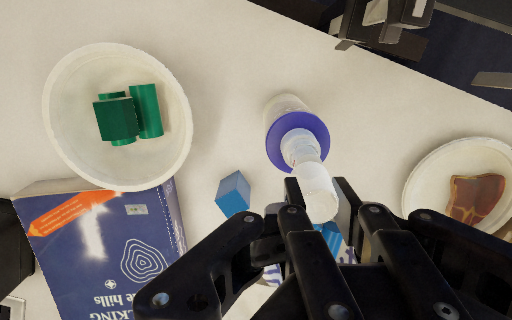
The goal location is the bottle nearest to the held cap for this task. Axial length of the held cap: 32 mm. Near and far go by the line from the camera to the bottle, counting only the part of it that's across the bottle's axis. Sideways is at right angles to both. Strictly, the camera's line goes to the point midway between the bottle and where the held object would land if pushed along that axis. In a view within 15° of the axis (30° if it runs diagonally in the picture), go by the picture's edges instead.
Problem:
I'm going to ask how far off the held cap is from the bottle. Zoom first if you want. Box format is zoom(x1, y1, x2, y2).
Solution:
zoom(250, 130, 350, 230)
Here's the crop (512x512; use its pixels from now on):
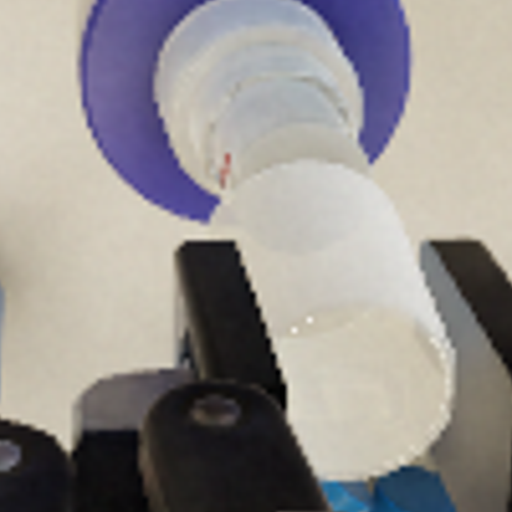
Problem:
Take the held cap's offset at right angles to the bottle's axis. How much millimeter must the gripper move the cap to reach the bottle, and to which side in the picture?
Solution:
3 mm to the right
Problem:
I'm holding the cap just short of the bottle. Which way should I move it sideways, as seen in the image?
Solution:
Right.
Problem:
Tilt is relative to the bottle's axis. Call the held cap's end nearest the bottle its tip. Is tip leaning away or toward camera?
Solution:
toward
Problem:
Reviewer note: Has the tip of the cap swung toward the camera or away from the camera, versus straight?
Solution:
The tip has swung 4° toward the camera.
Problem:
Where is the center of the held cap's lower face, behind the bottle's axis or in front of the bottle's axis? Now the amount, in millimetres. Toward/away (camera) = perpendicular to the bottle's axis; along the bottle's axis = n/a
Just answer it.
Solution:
behind, 7 mm
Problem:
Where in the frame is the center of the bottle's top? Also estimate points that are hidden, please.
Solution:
(301,190)
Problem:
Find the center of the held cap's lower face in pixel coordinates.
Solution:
(301,253)
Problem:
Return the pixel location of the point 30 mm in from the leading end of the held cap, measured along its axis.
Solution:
(350,387)
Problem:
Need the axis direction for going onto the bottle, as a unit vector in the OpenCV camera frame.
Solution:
[0.01, -0.32, 0.95]
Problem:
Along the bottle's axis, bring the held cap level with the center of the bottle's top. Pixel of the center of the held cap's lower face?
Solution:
(298,247)
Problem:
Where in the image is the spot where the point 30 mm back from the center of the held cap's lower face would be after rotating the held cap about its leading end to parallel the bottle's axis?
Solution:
(348,367)
